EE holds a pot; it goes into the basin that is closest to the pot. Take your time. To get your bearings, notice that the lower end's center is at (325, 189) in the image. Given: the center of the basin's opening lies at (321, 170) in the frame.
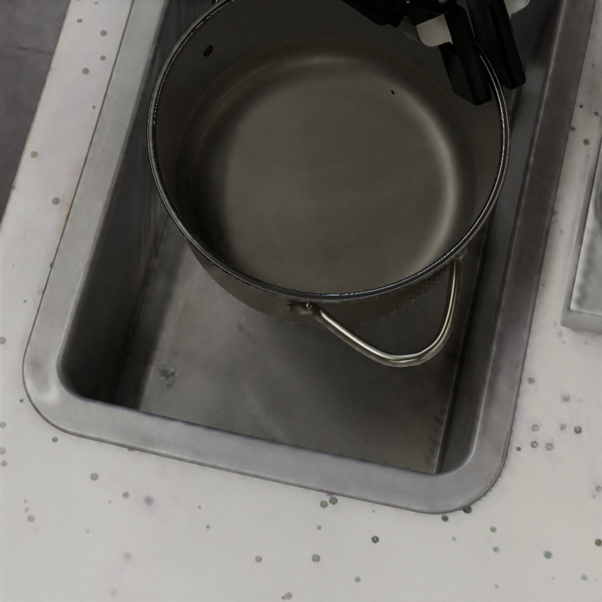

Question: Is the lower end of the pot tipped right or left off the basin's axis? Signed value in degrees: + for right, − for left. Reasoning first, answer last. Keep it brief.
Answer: Lower end at (325, 189)
50 mm back along its center line: (328, 141)
If it were straight, that would be at (325, 132)
The difference has a component of 2.8 px right
At about 2.75 px/mm, that's 2.8 / 2.75 = 1.0 mm
Its top leans asin(1.0 / 50) = 1° that way, so its lower end points left
So: -1

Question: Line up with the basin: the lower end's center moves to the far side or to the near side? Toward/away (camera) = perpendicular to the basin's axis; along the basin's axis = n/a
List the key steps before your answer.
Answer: Lower end at (325, 189), basin at (321, 170)
Gap along the axis ≈ 7.0 mm
Pushed straight in, it lands at (325, 196)
Its miss has a component of 26.3 px to the near side
Scale that way ≈ 2.3 px/mm
Offset = 26.3 / 2.3 = 11.4 mm
So: Far side

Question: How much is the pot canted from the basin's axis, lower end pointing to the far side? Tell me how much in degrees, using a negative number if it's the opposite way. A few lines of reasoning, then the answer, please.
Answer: If it were straight, the pot would be seen about 24° from end-on
It's seen about 20° from end-on
Its top leans 24 - 20 = 4° to the near side, so its lower end points to the far side
So: 4

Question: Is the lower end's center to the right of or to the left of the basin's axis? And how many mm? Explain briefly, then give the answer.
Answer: Lower end at (325, 189), basin at (321, 170)
Gap along the axis ≈ 7.0 mm
Pushed straight in, it lands at (325, 196)
Its miss has a component of 3.6 px right
Scale that way ≈ 2.52 px/mm
Offset = 3.6 / 2.52 = 1.4 mm
So: 1.4 mm right
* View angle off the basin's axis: 25°
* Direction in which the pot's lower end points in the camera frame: [-0.01, 0.29, 0.96]
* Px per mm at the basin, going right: 2.5
